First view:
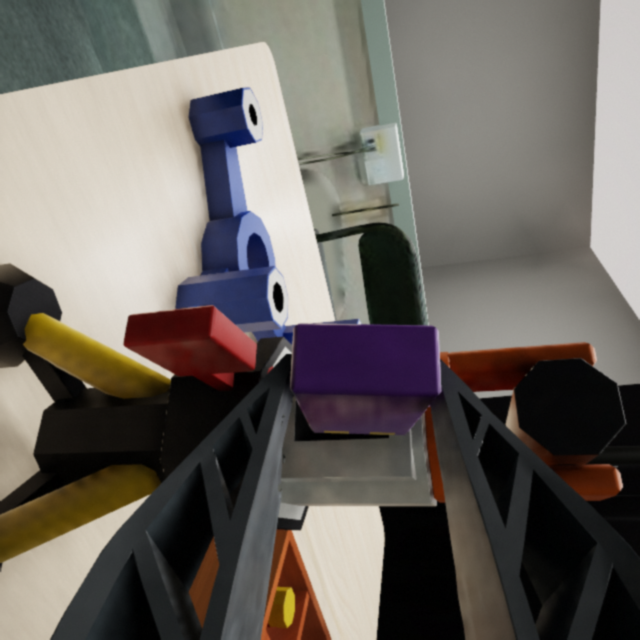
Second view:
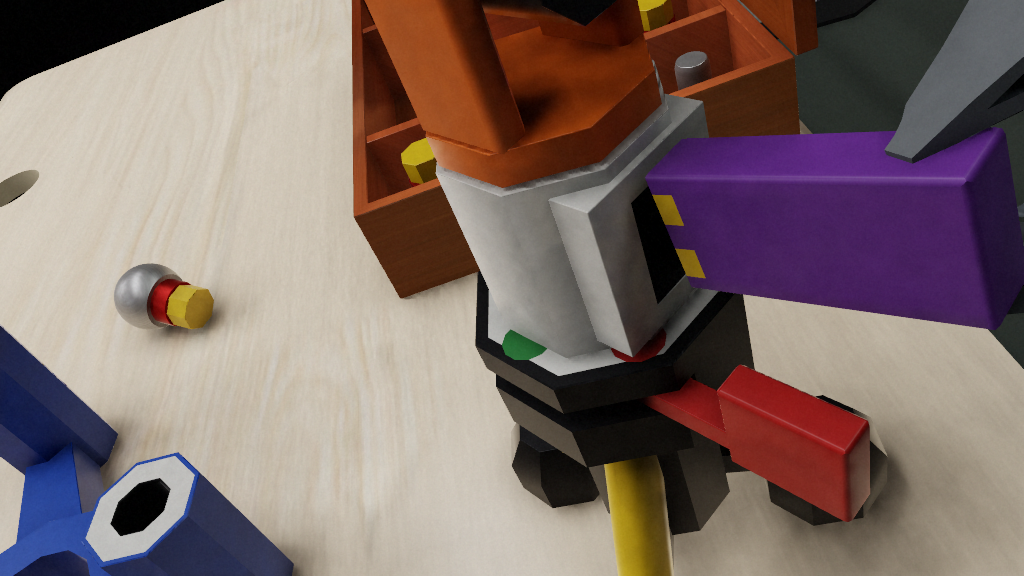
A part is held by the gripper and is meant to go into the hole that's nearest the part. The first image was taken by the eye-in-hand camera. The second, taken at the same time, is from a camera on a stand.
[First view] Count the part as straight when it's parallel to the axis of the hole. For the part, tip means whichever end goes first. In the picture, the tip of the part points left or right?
left
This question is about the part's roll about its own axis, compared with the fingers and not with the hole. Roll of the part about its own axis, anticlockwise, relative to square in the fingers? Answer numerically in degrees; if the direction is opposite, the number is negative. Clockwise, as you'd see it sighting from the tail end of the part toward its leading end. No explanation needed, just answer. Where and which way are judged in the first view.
0
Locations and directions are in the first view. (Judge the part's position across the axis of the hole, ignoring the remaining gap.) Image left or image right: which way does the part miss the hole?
Image right
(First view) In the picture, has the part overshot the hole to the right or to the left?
It has overshot to the right.
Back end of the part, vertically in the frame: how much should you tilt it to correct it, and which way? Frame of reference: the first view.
3°, up
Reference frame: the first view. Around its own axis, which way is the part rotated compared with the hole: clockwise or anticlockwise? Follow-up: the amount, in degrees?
2 deg clockwise
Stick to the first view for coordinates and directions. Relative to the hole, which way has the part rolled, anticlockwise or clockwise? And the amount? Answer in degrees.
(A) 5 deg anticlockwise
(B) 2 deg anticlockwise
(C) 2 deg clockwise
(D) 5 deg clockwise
C
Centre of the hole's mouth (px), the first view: [340, 414]
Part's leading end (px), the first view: [359, 410]
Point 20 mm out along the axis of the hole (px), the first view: [319, 395]
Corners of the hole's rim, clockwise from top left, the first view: [295, 392], [387, 386], [389, 438], [293, 441]
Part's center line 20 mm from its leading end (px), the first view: [361, 394]
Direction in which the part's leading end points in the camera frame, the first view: [0.05, 0.34, 0.94]
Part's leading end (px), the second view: [684, 214]
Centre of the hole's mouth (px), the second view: [667, 234]
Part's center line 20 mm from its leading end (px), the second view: [790, 220]
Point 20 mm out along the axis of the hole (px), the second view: [766, 268]
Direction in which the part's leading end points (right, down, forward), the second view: [-0.63, -0.12, 0.76]
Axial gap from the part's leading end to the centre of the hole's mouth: 4.8 mm
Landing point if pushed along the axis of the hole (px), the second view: [662, 207]
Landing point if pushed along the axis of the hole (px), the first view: [363, 414]
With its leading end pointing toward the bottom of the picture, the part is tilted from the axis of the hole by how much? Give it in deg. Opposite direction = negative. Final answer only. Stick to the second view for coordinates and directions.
11
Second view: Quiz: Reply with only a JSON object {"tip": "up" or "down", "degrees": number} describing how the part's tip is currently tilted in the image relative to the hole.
{"tip": "down", "degrees": 11}
